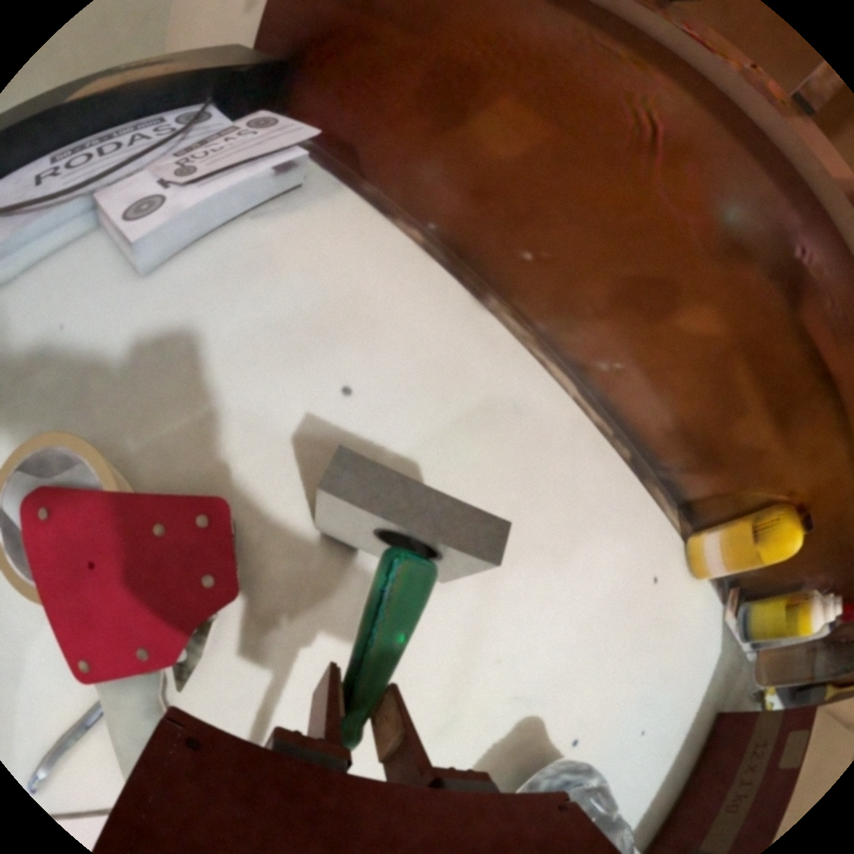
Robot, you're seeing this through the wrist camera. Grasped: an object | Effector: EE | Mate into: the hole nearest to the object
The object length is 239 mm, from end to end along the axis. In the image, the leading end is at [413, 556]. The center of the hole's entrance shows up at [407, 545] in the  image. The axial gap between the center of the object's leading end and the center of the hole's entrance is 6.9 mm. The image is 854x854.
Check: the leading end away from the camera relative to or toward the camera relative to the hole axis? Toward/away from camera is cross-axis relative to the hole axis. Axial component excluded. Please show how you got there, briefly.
Leading end at [413, 556], hole at [407, 545]
Gap along the axis ≈ 6.9 mm
Pushed straight in, it lands at [417, 544]
Its miss has a component of 3.9 px toward the camera
Scale that way ≈ 0.5 px/mm
Offset = 3.9 / 0.5 = 7.8 mm
Final answer: Toward
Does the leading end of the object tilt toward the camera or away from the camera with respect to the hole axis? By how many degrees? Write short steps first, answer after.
If it were straight, the object would be seen about 76° from end-on
It's seen about 77° from end-on
Its tail end leans 77 - 76 = 1° away from the camera, so its leading end points toward the camera
Final answer: Toward, 1 deg
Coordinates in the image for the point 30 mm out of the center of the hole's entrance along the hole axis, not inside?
[388, 596]
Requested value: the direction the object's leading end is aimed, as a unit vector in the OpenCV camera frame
[0.32, -0.78, 0.54]
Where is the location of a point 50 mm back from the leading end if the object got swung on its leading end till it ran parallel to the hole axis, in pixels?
[378, 646]
